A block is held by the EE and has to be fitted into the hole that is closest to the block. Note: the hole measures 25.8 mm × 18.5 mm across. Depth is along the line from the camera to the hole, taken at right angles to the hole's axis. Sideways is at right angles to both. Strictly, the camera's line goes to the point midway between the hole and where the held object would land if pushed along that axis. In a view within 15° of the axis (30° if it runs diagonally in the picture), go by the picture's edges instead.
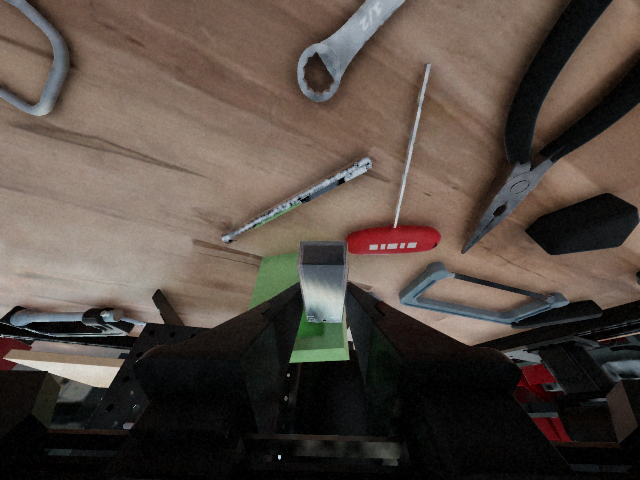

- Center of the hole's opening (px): (306, 323)
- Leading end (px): (324, 311)
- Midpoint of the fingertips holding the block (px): (324, 284)
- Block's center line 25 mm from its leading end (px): (324, 293)
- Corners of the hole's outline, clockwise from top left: (290, 311), (323, 308), (324, 335), (287, 338)
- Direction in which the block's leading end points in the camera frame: [0.03, 0.71, 0.71]
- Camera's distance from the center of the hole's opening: 15.0 cm
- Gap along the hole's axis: 2.6 mm
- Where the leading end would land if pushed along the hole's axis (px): (325, 312)
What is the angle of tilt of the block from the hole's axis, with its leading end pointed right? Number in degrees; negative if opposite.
-10
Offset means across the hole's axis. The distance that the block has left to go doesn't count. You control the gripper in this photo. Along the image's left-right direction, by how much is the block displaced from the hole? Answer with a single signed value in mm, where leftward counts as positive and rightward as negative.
-15.4 mm
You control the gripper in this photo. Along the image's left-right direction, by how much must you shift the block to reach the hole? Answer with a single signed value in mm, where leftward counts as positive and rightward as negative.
+15.4 mm
